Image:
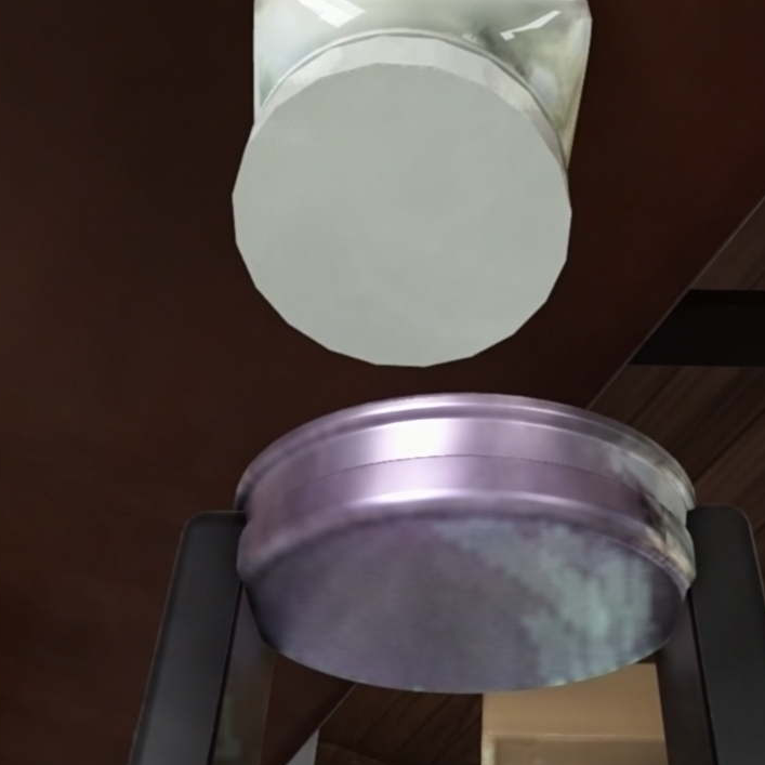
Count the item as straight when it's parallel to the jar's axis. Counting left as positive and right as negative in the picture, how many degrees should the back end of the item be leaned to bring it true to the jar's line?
2°

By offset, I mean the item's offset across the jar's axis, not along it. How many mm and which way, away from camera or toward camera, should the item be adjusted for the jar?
13.3 mm toward the camera.

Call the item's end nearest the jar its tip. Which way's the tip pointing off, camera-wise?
Toward the camera.

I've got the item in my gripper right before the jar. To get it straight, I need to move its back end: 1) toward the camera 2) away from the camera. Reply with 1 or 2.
1

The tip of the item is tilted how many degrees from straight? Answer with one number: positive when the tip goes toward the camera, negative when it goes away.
+18°

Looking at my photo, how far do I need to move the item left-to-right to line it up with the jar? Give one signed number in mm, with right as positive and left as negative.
-8.7 mm
